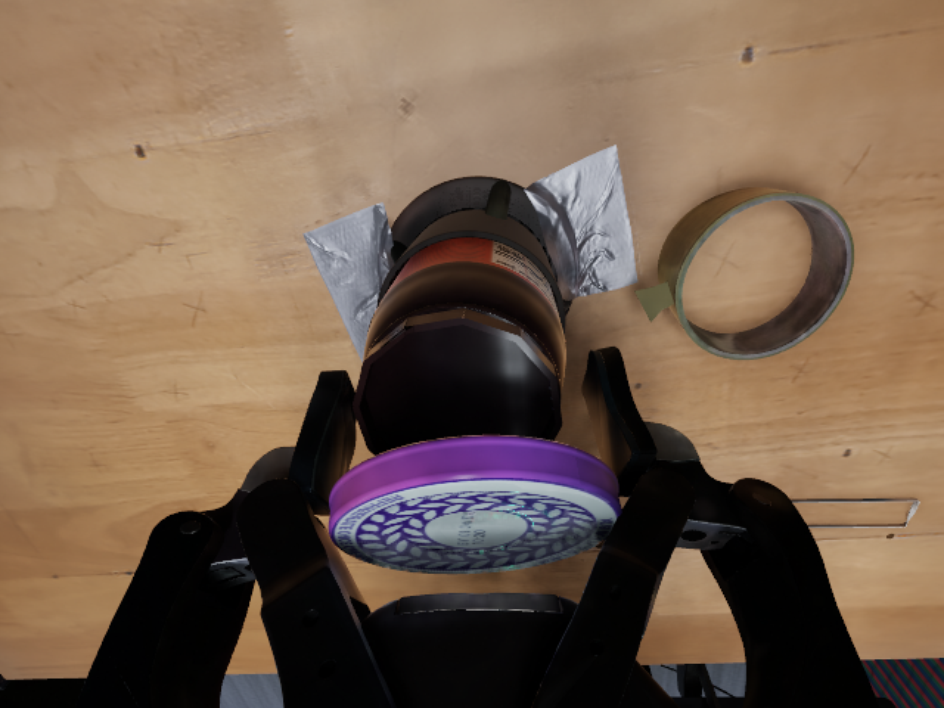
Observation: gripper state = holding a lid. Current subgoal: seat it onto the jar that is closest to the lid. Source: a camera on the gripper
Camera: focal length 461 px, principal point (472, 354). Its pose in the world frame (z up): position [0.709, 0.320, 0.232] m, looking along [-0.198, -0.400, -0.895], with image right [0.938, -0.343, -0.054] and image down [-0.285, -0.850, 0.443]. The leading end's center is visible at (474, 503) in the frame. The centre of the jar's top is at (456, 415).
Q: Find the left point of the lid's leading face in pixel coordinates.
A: (331, 506)
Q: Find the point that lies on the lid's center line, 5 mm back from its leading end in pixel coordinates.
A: (475, 524)
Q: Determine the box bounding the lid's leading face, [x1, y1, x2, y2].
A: [329, 433, 617, 546]
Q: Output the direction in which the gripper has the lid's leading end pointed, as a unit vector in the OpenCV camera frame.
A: [-0.05, -0.78, 0.63]
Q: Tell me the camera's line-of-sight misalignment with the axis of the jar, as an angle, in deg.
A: 34 degrees
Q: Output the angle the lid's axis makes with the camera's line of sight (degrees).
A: 69 degrees
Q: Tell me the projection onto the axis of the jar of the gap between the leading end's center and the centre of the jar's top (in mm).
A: 27.5 mm
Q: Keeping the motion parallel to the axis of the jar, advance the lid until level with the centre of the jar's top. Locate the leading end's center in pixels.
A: (479, 434)
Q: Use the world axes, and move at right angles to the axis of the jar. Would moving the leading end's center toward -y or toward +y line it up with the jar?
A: +y
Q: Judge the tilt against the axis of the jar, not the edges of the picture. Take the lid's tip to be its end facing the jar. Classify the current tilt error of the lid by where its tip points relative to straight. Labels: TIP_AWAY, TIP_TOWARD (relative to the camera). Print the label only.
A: TIP_TOWARD
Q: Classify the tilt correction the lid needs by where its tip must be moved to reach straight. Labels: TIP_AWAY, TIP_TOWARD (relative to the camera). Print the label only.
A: TIP_AWAY
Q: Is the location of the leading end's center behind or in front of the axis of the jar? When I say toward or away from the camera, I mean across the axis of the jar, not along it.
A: Behind
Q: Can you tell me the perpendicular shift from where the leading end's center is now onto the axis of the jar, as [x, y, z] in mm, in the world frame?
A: [-4.0, 8.2, 0.0]
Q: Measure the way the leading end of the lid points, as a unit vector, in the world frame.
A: [0.05, 0.42, -0.90]
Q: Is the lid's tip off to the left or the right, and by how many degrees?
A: The left, 8°
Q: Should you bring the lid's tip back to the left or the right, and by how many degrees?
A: The right, 8°
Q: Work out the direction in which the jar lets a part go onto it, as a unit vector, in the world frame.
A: [0.00, 0.00, -1.00]
